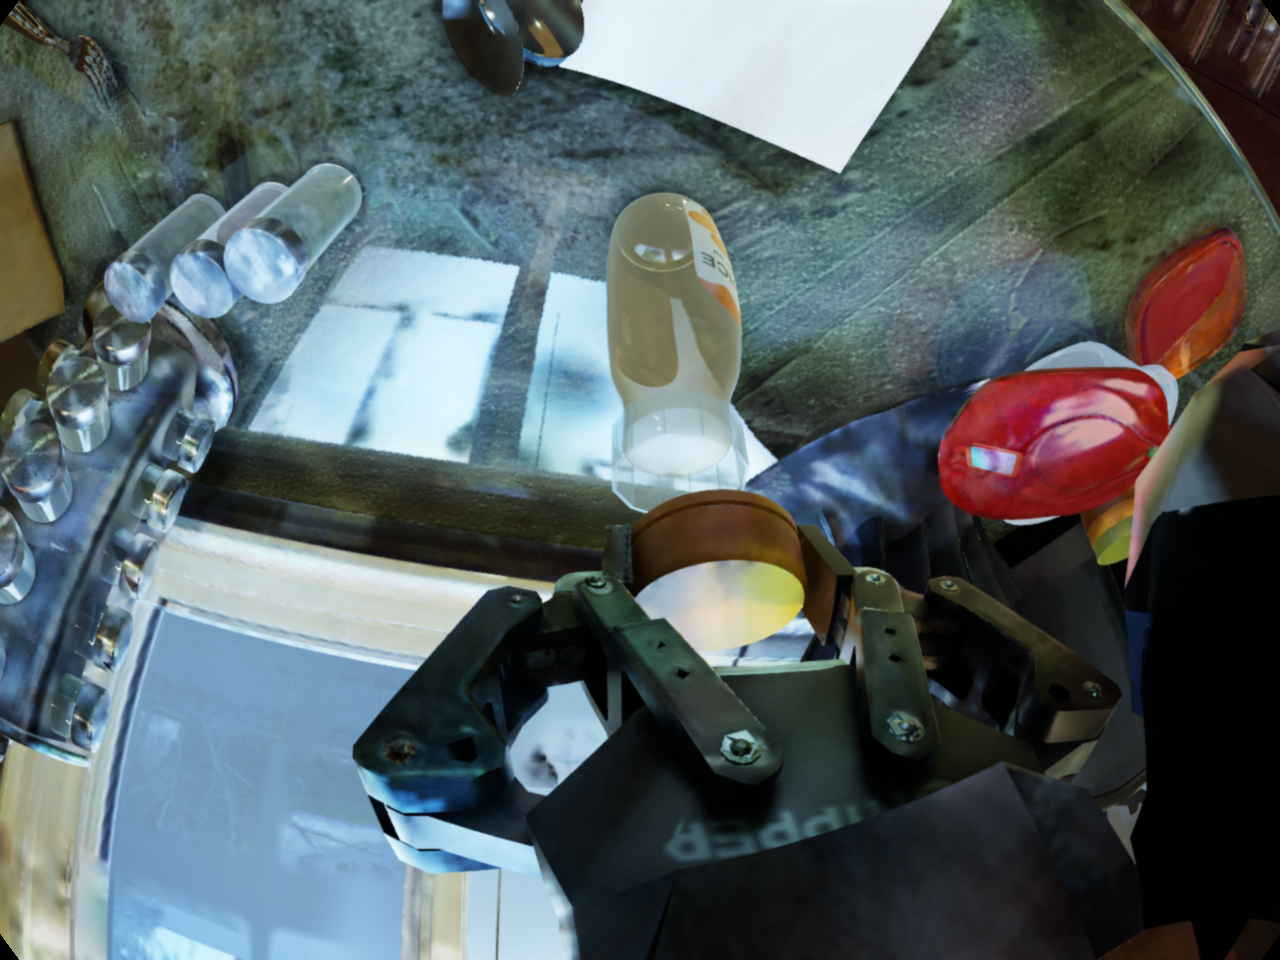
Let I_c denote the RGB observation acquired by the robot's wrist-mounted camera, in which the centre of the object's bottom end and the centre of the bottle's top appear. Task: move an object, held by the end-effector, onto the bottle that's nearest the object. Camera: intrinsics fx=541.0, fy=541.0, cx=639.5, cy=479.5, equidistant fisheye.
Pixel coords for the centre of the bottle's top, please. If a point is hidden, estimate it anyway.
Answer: x=680, y=479
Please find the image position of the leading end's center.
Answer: x=711, y=547
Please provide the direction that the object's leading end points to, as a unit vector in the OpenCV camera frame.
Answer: [-0.01, -0.69, 0.72]
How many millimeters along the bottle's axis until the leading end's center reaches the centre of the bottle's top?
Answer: 27.9 mm
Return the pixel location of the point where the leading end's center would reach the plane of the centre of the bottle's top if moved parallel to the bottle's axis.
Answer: x=704, y=476
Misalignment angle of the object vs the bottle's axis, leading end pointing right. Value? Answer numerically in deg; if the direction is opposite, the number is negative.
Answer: -1
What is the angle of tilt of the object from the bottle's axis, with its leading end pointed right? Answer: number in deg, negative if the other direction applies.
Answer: -1
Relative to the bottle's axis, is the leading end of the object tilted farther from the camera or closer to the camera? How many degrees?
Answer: Farther, 9°
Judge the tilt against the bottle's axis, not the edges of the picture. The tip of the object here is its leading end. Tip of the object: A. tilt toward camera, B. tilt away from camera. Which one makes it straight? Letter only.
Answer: A
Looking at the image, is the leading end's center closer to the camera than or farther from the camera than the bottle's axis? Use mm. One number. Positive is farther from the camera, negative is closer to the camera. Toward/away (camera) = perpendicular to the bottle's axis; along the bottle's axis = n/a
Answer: -0.9
